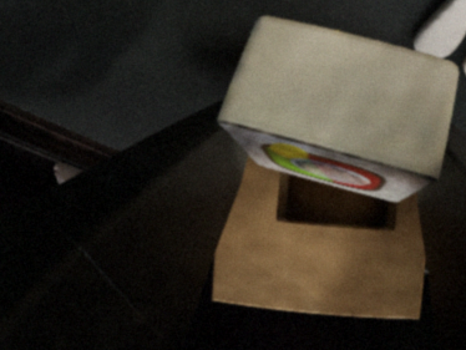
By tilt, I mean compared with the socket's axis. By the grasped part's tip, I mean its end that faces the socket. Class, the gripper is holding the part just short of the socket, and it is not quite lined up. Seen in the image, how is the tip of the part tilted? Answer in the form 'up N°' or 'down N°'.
down 5°

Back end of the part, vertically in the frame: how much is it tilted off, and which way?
5°, up

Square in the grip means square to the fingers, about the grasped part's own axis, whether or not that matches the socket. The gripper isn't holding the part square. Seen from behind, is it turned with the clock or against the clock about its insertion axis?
It's turned with the clock.

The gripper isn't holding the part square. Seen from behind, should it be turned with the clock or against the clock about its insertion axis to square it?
It should be turned against the clock.

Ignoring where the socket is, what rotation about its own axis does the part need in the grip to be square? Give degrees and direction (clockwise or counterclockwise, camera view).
10° counterclockwise

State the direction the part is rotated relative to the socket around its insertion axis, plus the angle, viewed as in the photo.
clockwise, 11°

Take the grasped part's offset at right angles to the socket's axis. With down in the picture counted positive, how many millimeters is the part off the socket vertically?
-10.7 mm

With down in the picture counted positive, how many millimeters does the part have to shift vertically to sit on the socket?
10.7 mm

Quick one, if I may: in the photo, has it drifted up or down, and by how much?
Up, 10.7 mm
